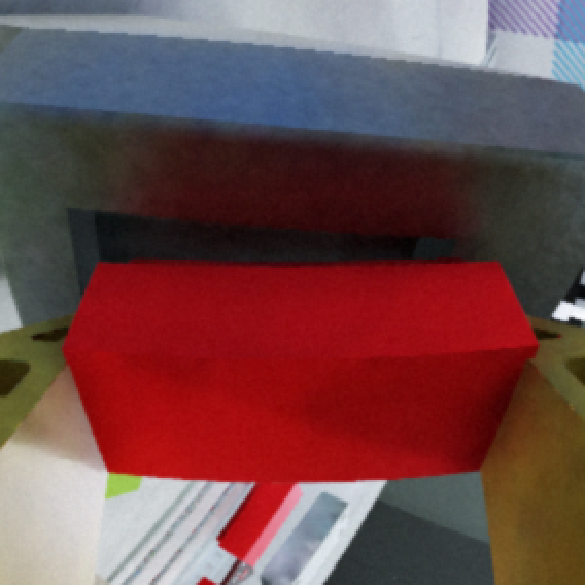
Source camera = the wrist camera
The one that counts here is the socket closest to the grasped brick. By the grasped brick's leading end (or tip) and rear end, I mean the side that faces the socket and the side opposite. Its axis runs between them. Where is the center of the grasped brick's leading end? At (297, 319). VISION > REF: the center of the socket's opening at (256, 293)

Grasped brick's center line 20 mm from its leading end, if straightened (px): (301, 420)
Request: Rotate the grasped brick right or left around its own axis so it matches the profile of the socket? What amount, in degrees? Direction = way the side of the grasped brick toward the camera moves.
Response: Right, 7 degrees
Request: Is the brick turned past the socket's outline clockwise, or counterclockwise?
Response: counterclockwise
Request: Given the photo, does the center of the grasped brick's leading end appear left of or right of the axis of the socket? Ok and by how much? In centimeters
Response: Right, 0.72 cm
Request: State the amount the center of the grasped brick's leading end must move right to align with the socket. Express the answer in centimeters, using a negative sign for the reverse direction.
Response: -0.72
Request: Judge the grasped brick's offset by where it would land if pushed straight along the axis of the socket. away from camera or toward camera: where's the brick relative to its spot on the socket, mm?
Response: away from camera, 2.8 mm
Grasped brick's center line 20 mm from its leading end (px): (300, 409)
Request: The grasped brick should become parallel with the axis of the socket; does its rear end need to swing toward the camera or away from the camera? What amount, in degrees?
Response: Away, 9 degrees
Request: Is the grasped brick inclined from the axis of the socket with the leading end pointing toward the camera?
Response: No
